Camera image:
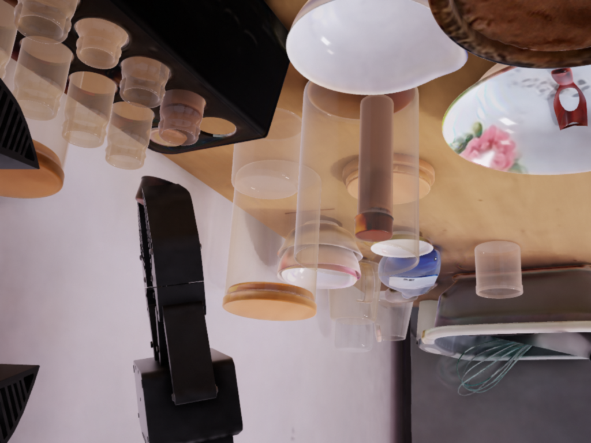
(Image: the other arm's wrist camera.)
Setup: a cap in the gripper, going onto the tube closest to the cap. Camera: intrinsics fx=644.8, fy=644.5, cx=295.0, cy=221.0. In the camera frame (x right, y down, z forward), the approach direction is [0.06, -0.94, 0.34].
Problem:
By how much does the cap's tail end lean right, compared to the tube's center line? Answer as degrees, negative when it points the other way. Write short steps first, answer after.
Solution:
Leading end at [165, 185]
10 mm back along its center line: [160, 199]
If it were straight, that would be at [163, 199]
The difference has a component of 3.1 px left
At about 1.61 px/mm, that's 3.1 / 1.61 = 1.9 mm
Its tail end leans asin(1.9 / 10) = 11° that way, so its leading end points right
Answer: -11
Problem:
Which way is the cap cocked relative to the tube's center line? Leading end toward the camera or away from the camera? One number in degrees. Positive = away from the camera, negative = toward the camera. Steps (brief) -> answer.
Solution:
Leading end at [165, 185]
10 mm back along its center line: [160, 199]
If it were straight, that would be at [163, 199]
The difference has a component of 0.9 px away from the camera
At about 0.55 px/mm, that's 0.9 / 0.55 = 1.6 mm
Its tail end leans asin(1.6 / 10) = 9° that way, so its leading end points toward the camera
Answer: -9
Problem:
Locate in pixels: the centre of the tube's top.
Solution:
[178, 137]
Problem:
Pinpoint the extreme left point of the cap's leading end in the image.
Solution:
[141, 177]
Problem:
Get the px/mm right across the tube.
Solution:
1.5
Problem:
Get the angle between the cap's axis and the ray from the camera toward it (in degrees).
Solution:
78
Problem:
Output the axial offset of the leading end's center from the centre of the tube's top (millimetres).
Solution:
35.7
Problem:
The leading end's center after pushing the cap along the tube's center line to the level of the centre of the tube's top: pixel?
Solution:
[172, 135]
